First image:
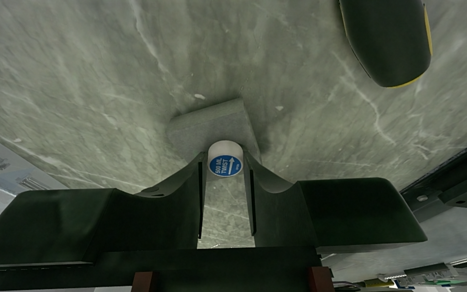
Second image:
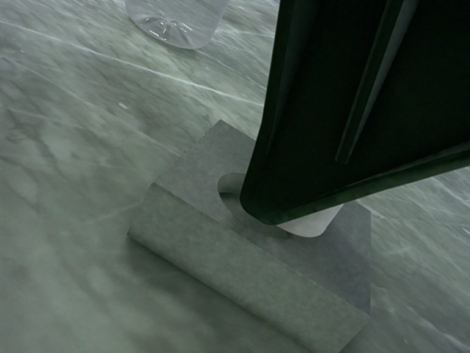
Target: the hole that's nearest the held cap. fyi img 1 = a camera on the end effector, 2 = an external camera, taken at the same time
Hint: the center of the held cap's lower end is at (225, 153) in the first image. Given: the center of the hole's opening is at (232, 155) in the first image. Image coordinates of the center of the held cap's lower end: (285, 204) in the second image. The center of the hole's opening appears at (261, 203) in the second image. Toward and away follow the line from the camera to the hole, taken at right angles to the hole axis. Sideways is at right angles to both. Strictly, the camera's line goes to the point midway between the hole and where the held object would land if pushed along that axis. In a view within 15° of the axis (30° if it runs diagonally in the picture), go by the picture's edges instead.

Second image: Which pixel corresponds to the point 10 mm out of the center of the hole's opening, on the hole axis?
(276, 180)

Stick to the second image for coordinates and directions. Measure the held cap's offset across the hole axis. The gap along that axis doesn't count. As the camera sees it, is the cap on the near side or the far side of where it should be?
the far side

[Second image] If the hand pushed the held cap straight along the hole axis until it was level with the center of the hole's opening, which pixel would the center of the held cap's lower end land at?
(281, 209)

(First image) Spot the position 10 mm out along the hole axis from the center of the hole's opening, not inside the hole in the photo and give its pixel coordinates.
(232, 163)

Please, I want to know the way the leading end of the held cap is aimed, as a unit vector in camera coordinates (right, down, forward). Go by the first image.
[-0.02, -0.68, 0.74]

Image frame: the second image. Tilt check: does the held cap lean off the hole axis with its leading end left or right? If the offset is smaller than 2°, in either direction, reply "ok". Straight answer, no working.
ok

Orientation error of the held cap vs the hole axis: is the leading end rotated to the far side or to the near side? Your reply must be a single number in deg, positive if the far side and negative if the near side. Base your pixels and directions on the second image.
1

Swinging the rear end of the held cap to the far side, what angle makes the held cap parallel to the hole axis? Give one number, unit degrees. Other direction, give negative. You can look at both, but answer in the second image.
1

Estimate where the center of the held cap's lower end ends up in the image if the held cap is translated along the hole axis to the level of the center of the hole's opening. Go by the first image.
(225, 151)

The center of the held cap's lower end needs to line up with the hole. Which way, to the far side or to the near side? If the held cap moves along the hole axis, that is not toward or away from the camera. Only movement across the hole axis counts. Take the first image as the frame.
Far side

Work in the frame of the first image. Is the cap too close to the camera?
Yes.
